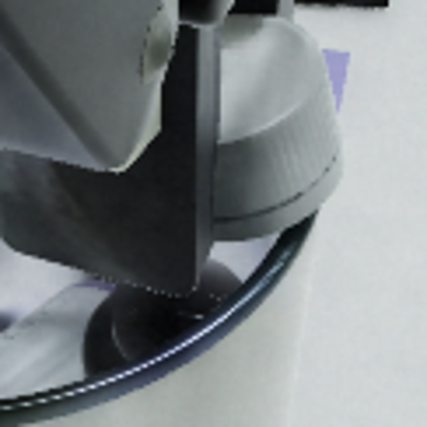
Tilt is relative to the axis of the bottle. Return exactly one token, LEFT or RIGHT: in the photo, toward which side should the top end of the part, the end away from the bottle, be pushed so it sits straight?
RIGHT

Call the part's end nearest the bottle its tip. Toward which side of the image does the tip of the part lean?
Right

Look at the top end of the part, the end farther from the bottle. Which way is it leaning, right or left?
Left

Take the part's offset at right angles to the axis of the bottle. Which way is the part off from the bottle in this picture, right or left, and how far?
Right, 6 mm

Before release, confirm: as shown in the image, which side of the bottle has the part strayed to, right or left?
Right

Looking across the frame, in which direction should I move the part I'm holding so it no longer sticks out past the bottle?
To the left.

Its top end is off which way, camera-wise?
Away from the camera.
